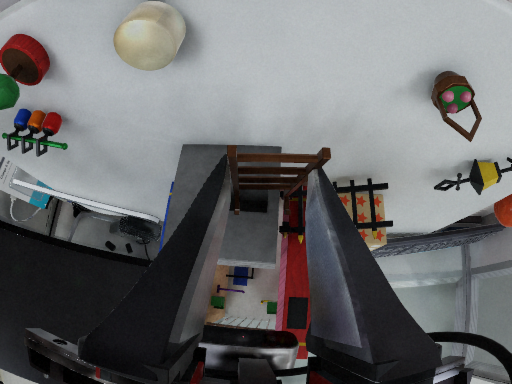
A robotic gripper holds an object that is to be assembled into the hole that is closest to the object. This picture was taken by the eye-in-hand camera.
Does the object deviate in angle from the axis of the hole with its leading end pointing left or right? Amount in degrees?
4 deg left

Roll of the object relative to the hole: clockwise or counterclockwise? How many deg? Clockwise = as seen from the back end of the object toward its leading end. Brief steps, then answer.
Across its leading end, its midline runs from (234, 202) to (288, 202)
Matched to the hole, that would run from (234, 200) to (288, 204)
So it's rolled about 5° counterclockwise
Answer: 5 deg counterclockwise

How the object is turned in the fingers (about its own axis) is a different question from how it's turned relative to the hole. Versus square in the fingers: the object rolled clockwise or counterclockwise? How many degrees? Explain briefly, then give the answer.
Across its leading end, its midline runs from (234, 202) to (288, 202)
Square in the fingers, that would run from (234, 200) to (288, 204)
So it's rolled about 5° counterclockwise
Answer: 5 deg counterclockwise

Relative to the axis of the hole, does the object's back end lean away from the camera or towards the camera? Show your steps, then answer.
Leading end at (261, 202)
50 mm back along its center line: (270, 187)
If it were straight, that would be at (257, 165)
The difference has a component of 22.6 px towards the camera
At about 2.06 px/mm, that's 22.6 / 2.06 = 11.0 mm
Its back end leans asin(11.0 / 50) = 13° that way, so its leading end points away from the camera
Answer: towards

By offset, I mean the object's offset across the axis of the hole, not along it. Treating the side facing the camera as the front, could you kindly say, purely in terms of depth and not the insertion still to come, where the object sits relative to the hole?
In front of it
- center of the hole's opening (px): (241, 198)
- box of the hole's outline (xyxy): [214, 185, 268, 212]
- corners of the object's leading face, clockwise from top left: (234, 190), (287, 191), (288, 214), (234, 214)
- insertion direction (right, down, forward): [0.06, 0.37, 0.93]
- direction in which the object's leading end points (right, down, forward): [-0.05, 0.17, 0.98]
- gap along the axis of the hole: 11.9 mm
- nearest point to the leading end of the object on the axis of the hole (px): (239, 192)
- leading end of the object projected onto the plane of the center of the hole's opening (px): (262, 208)
